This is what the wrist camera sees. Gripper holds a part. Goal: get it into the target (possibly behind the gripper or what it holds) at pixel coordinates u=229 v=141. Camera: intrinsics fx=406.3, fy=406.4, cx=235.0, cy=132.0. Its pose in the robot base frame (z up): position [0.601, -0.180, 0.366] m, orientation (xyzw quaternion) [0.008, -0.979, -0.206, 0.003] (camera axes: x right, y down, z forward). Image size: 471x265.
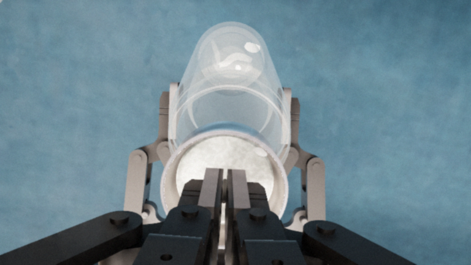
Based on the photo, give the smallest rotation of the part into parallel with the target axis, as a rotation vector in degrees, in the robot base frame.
[-8, 0, 0]
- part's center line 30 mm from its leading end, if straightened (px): (223, 211)
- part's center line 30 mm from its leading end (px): (223, 201)

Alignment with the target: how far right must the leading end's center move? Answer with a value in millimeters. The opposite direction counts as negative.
1

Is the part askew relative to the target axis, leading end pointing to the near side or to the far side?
far side

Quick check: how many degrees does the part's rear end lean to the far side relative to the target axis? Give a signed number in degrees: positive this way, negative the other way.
-8

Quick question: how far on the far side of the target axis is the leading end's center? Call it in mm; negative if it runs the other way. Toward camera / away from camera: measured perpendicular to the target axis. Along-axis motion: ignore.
4

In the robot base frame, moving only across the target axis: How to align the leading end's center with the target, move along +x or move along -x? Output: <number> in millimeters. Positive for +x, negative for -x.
-1
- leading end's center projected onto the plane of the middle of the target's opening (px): (226, 147)
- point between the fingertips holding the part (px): (224, 199)

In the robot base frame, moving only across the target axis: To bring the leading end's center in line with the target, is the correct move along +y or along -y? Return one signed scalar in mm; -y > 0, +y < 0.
4
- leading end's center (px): (225, 172)
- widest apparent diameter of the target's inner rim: 109 px
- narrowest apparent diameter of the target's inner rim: 97 px
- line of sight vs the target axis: 25°
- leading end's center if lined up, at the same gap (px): (228, 165)
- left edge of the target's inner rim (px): (175, 139)

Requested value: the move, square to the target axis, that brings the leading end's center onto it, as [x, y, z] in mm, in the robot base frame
[-1.5, -3.7, 0.0]
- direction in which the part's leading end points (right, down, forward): [0.00, -0.27, 0.96]
